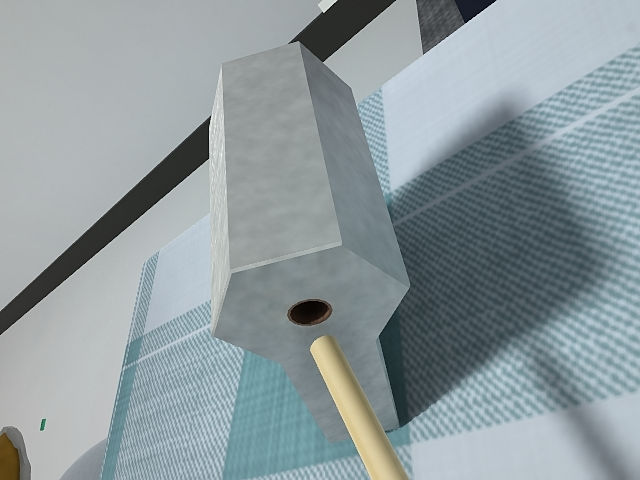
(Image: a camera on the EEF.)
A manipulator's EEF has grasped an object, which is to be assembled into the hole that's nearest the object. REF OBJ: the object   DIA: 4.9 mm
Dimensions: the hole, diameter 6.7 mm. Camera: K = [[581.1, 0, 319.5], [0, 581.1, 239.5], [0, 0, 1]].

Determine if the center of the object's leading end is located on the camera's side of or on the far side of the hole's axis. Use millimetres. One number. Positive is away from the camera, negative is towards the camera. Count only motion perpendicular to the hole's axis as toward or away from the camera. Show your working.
Leading end at (322, 343), hole at (309, 312)
Gap along the axis ≈ 3.0 mm
Pushed straight in, it lands at (319, 328)
Its miss has a component of 17.3 px away from the camera
Scale that way ≈ 3.23 px/mm
Offset = 17.3 / 3.23 = 5.4 mm
Final answer: 5.4

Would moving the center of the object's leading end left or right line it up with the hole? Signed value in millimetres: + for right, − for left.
-1.3

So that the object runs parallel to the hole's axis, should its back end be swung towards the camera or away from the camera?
away

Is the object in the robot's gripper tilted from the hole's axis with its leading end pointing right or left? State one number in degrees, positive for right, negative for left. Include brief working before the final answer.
Leading end at (322, 343)
20 mm back along its center line: (372, 443)
If it were straight, that would be at (340, 455)
The difference has a component of 33.6 px right
At about 6.59 px/mm, that's 33.6 / 6.59 = 5.1 mm
Its back end leans asin(5.1 / 20) = 15° that way, so its leading end points left
Final answer: -15
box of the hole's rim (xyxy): [290, 300, 329, 324]
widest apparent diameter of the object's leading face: 28 px
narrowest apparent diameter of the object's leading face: 15 px
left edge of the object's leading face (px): (308, 348)
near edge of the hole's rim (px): (308, 301)
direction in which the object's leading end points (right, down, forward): [-0.38, -0.64, 0.67]
